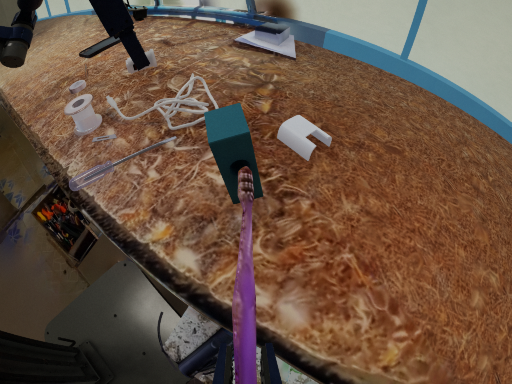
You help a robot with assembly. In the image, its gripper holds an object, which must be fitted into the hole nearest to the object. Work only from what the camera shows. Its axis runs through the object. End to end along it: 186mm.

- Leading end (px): [245, 169]
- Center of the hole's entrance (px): [239, 168]
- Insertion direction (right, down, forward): [-0.23, -0.79, 0.56]
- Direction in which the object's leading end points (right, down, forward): [-0.02, -0.83, 0.56]
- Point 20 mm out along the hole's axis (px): [244, 186]
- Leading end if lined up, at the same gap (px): [240, 171]
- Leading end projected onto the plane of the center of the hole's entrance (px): [244, 165]
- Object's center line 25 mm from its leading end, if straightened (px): [252, 193]
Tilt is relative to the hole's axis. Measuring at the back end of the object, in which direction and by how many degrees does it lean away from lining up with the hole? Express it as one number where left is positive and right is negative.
+12°
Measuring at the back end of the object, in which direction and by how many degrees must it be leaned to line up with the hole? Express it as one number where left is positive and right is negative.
-12°
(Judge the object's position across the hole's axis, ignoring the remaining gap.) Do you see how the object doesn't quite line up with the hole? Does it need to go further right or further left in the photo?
It needs to go further left.
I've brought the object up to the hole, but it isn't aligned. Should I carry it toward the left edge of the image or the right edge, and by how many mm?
The left edge, 5 mm
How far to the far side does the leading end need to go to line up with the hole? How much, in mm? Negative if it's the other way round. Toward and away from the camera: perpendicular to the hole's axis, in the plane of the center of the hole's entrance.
2
